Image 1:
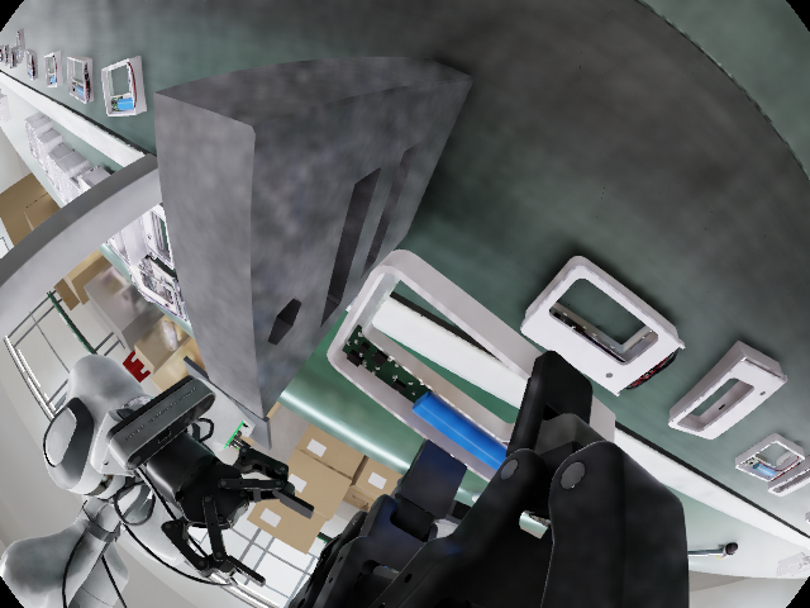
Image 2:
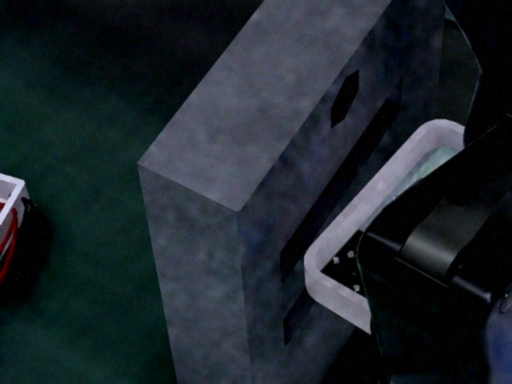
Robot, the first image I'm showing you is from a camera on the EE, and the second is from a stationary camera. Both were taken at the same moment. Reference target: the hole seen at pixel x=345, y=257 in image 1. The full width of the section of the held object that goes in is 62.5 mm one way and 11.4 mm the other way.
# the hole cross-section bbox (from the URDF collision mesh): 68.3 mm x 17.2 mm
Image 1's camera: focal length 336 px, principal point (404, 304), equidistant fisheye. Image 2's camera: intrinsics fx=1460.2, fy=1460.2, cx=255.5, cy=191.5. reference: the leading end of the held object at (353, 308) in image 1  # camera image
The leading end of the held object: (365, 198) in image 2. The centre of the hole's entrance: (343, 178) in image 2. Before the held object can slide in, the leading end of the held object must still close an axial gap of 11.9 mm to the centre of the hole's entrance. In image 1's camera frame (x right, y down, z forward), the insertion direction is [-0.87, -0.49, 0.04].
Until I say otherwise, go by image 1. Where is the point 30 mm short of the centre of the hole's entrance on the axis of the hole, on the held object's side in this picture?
(419, 298)
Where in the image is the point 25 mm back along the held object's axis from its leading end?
(411, 352)
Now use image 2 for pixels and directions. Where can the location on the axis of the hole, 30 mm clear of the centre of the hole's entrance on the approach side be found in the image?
(440, 223)
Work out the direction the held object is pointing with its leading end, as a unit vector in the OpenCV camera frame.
[-0.78, -0.46, 0.43]
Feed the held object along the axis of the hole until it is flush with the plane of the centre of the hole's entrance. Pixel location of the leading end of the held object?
(326, 180)
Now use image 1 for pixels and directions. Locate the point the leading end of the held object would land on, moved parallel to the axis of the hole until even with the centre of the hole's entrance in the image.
(325, 292)
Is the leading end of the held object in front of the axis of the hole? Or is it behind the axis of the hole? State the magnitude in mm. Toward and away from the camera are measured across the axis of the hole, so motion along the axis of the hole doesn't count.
in front, 0.4 mm
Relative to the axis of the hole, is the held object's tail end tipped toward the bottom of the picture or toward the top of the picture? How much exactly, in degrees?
down, 8°
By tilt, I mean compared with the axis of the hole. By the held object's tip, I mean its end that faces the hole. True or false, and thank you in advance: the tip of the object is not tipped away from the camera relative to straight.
True
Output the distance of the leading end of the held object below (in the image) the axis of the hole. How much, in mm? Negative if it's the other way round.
14.4
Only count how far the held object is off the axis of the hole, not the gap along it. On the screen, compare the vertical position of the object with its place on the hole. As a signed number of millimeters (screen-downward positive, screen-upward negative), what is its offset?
+14.4 mm
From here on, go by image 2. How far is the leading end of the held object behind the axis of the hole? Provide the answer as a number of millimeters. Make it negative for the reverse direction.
-14.2
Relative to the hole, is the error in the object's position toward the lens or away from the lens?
Toward the lens
